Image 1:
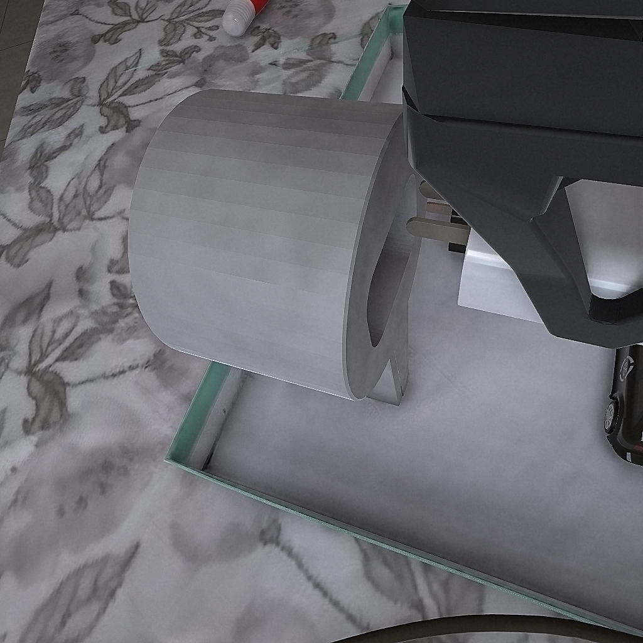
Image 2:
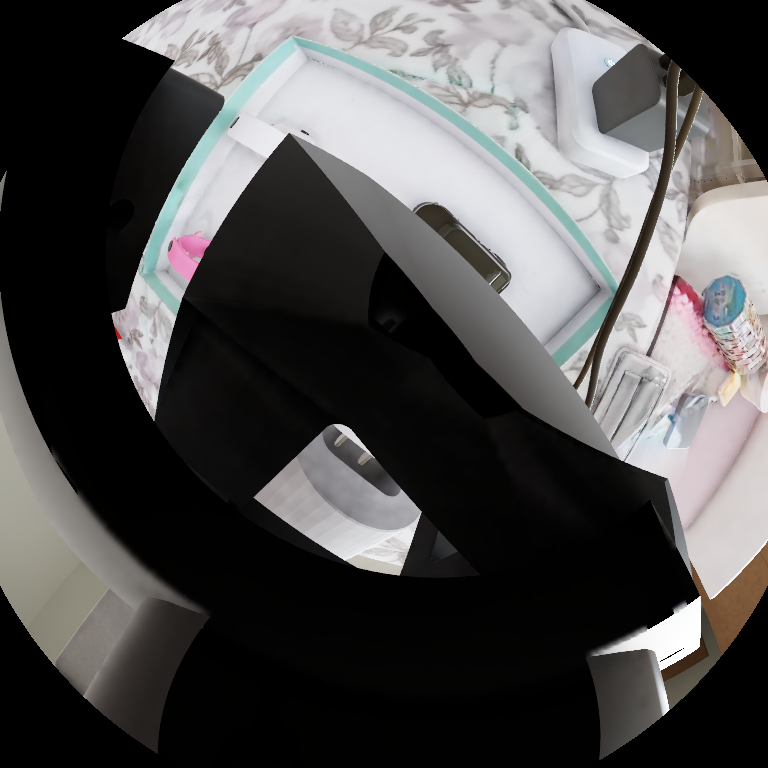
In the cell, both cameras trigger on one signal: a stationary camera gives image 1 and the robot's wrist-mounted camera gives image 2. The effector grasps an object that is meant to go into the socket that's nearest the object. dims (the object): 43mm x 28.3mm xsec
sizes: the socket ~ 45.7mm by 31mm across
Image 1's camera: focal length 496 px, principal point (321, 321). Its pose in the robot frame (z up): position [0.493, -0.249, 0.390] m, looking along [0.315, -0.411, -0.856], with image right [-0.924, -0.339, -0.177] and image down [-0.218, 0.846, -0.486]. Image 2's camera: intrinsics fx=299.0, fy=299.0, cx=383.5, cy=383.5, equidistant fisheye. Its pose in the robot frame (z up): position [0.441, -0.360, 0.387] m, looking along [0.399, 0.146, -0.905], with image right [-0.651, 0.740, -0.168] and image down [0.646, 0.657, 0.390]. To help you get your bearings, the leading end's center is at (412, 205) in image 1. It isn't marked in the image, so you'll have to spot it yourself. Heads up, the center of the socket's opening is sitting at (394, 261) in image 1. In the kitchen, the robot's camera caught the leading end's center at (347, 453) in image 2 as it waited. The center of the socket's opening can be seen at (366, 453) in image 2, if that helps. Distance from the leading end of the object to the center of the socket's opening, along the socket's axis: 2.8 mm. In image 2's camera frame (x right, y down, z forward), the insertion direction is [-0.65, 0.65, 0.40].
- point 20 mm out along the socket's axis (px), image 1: (469, 275)
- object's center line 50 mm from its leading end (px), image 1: (629, 240)
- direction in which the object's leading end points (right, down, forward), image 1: [-0.93, -0.23, 0.30]
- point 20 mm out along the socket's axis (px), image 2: (395, 428)
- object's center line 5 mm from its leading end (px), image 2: (354, 447)
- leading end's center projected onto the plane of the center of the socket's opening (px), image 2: (343, 457)
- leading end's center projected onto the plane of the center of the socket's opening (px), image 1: (402, 203)
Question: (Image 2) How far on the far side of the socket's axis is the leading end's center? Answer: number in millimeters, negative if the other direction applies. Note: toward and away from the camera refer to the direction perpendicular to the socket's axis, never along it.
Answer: -14.8
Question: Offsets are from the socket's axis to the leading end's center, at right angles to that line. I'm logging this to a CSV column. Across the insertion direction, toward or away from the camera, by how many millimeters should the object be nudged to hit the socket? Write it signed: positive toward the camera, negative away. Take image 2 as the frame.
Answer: -14.8
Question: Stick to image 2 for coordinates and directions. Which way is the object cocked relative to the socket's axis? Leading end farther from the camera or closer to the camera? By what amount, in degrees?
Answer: closer, 1°
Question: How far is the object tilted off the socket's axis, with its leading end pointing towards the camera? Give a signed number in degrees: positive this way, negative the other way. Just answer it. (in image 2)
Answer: 1
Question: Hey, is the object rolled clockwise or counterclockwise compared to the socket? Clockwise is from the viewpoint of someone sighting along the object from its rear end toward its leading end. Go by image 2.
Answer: counterclockwise
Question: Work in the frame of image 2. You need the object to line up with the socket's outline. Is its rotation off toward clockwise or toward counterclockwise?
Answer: It's off toward counterclockwise.
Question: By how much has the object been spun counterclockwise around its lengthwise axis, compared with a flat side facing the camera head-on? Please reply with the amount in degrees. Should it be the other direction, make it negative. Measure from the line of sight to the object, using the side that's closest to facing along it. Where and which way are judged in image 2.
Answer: 17
